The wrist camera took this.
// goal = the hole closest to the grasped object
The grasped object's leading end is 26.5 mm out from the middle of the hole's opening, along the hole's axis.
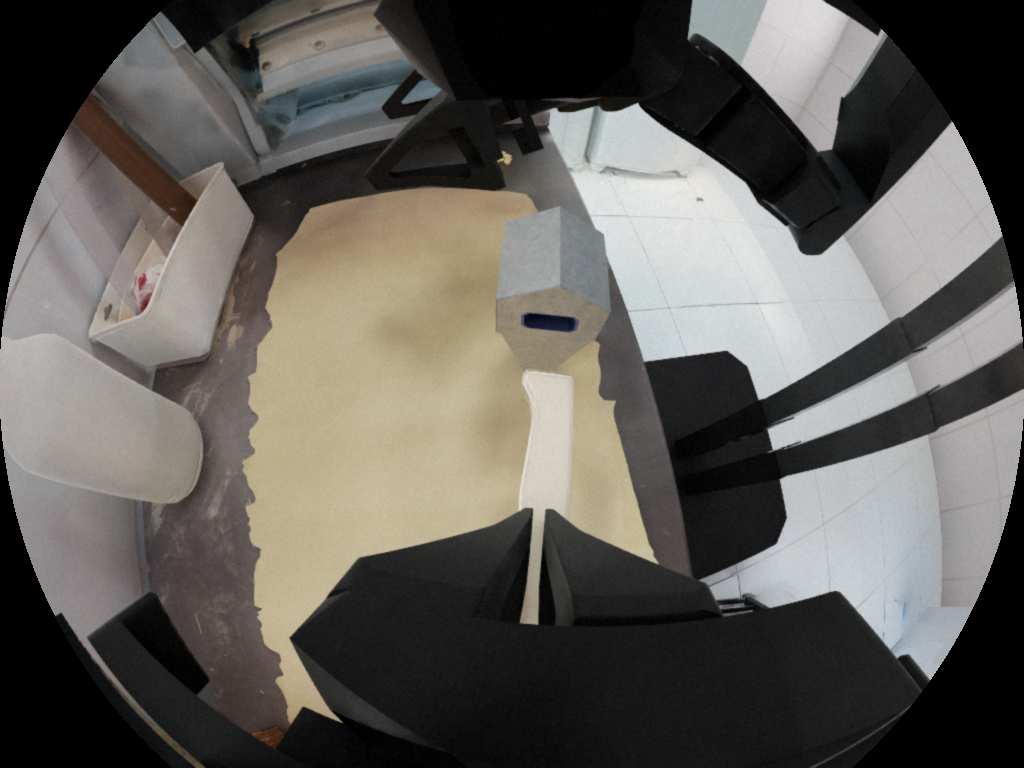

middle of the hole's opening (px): (549, 322)
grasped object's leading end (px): (547, 374)
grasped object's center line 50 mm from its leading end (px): (540, 497)
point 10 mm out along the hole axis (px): (549, 342)
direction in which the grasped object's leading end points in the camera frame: [0.09, -0.89, 0.45]
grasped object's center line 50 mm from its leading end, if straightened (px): (541, 499)
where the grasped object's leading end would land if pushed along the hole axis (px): (550, 319)
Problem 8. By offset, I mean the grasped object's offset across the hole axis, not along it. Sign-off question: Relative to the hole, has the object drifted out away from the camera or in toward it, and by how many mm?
In toward the camera, 3.3 mm
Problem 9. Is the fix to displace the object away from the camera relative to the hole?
Yes
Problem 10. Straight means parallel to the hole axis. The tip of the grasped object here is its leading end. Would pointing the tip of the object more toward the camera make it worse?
No
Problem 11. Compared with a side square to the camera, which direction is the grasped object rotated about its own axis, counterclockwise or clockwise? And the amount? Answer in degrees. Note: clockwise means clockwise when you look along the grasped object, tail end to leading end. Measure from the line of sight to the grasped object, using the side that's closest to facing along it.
clockwise, 9°
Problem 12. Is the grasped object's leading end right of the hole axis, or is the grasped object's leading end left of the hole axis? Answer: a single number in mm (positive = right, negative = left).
0.1
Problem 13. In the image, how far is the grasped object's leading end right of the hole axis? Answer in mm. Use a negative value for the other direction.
0.1
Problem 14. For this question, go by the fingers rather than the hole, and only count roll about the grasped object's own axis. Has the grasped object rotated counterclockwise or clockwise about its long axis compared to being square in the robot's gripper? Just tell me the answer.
clockwise
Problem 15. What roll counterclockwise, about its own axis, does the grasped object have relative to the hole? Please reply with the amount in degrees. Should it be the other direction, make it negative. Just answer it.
-2
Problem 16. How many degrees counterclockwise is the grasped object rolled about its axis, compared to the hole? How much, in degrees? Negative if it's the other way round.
-2
